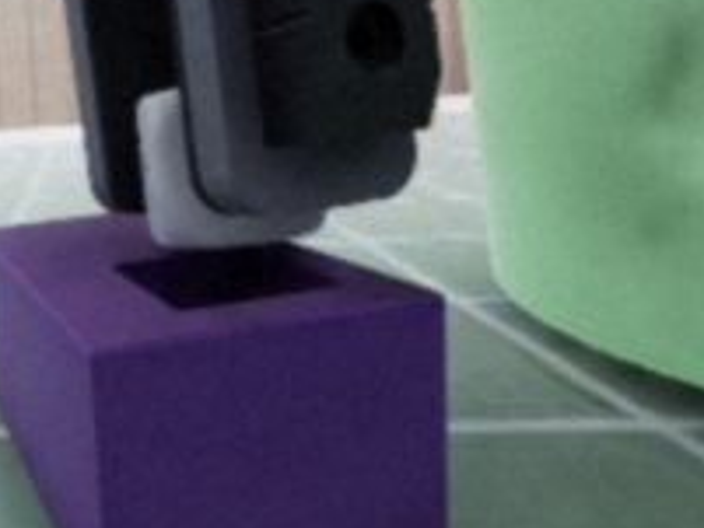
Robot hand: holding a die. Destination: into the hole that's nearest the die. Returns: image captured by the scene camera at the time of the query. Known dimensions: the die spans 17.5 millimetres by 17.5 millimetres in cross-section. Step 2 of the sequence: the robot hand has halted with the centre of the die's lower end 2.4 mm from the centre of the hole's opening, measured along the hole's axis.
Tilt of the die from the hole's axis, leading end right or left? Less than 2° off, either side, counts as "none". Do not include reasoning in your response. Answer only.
Right
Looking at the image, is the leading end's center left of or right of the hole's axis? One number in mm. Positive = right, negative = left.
+1.7
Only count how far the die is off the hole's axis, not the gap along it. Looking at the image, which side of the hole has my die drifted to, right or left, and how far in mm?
Right, 1.7 mm
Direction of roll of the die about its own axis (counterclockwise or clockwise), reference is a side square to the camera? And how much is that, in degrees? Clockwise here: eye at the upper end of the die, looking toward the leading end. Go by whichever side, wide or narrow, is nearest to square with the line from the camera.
12° counterclockwise
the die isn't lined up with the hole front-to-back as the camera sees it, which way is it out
back, away from the camera
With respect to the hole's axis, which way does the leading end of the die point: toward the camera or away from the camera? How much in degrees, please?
7° toward
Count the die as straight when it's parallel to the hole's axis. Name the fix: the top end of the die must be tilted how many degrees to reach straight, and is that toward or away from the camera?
7 degrees toward the camera
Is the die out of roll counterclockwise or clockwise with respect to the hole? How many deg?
17° clockwise
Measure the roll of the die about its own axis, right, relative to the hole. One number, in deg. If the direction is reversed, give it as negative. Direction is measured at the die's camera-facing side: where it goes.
-17
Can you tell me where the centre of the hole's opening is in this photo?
(218, 274)
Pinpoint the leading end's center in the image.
(232, 238)
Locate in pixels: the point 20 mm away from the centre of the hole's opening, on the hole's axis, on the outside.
(209, 89)
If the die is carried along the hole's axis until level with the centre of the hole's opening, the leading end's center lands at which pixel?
(233, 258)
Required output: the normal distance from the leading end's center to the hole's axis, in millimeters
6.6
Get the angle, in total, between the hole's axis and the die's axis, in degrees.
8
